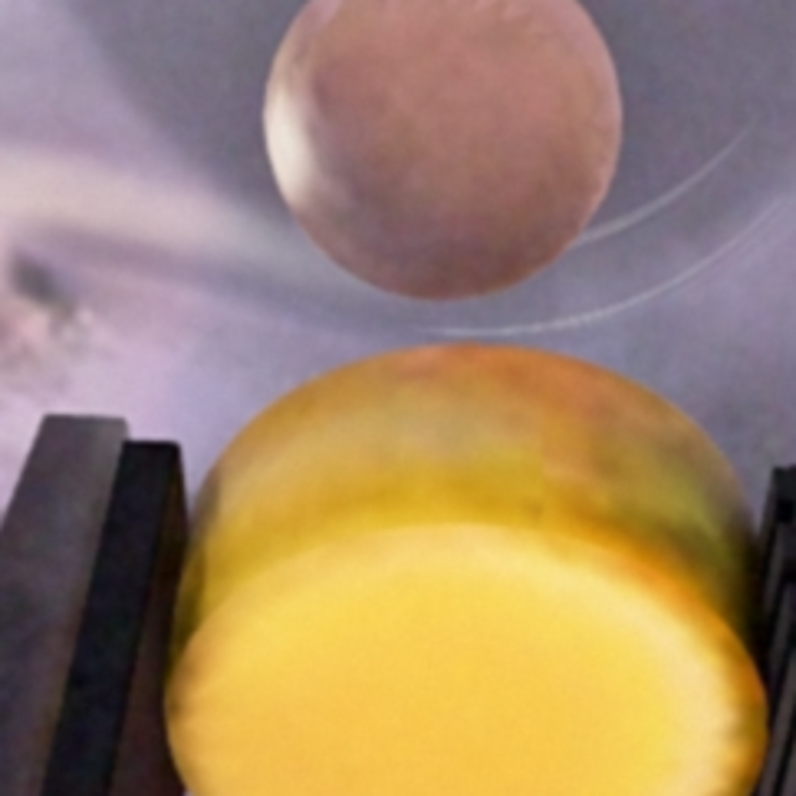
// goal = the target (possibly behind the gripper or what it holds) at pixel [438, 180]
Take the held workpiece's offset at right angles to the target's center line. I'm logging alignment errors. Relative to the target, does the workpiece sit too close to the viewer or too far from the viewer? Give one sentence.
It sits too far from the viewer.

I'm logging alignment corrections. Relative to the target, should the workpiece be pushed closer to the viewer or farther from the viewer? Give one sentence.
It should be pushed closer to the viewer.

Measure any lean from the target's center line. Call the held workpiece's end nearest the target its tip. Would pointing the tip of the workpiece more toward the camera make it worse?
Yes

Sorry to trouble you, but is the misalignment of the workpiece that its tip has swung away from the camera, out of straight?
No
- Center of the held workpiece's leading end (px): (468, 559)
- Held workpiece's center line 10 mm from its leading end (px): (459, 685)
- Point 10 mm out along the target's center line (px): (428, 262)
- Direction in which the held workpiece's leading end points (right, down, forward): [0.11, -0.69, 0.72]
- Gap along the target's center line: 29.2 mm
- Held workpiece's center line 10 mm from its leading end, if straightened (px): (458, 681)
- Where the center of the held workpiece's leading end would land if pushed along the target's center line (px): (489, 280)
